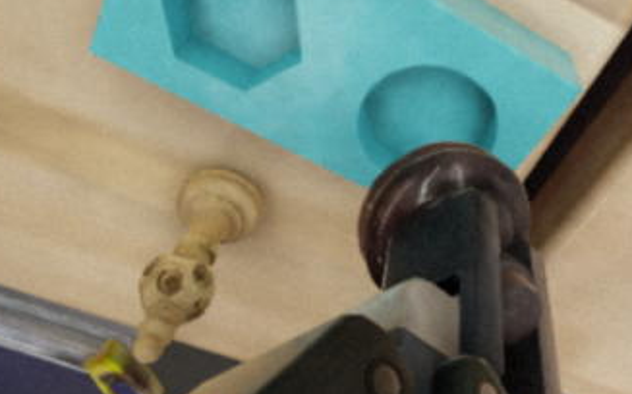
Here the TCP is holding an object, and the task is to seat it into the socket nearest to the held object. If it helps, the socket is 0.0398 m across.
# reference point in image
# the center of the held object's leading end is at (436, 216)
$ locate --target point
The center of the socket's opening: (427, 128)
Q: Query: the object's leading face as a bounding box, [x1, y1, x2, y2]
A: [356, 138, 511, 288]
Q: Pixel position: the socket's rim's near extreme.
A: (432, 63)
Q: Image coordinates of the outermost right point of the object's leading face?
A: (511, 210)
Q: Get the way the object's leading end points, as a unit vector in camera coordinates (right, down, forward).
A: [-0.33, -0.34, 0.88]
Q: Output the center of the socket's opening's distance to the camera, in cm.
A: 17.3 cm
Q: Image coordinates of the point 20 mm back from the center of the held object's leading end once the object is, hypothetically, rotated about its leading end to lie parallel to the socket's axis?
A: (433, 282)
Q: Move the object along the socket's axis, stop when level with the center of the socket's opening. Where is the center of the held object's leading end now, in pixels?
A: (442, 118)
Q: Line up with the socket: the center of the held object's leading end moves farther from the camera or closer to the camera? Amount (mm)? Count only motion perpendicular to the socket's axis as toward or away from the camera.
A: 3.7 mm farther
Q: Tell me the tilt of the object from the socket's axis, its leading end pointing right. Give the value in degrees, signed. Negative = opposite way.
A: -20
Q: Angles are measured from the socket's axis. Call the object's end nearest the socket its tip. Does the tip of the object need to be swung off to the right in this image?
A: Yes.
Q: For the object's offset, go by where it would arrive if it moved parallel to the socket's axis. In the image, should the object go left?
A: Yes
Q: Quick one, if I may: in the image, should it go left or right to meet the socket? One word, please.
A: left
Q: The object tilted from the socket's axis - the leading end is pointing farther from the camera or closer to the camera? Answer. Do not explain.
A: Farther
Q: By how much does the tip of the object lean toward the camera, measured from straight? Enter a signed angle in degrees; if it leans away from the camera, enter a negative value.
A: -14°
